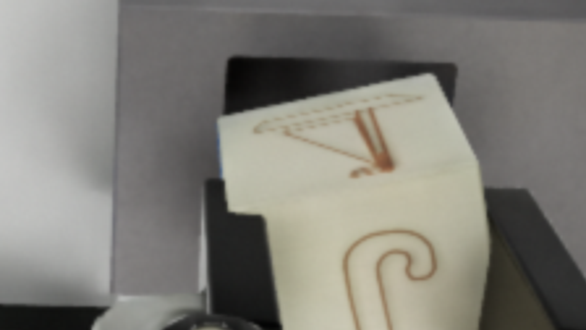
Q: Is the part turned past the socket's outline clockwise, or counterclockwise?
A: counterclockwise

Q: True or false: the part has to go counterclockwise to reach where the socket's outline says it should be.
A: False.

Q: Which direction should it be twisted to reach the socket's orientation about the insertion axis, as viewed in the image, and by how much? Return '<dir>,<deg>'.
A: clockwise,15

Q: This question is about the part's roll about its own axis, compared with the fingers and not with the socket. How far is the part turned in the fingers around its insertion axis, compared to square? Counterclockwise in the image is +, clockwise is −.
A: 15°

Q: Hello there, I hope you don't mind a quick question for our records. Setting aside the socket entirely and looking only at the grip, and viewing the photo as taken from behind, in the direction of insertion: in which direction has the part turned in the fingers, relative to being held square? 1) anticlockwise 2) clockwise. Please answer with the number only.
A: 1

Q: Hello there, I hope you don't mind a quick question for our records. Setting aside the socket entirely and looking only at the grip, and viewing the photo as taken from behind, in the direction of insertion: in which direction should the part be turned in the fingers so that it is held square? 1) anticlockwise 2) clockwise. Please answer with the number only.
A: 2
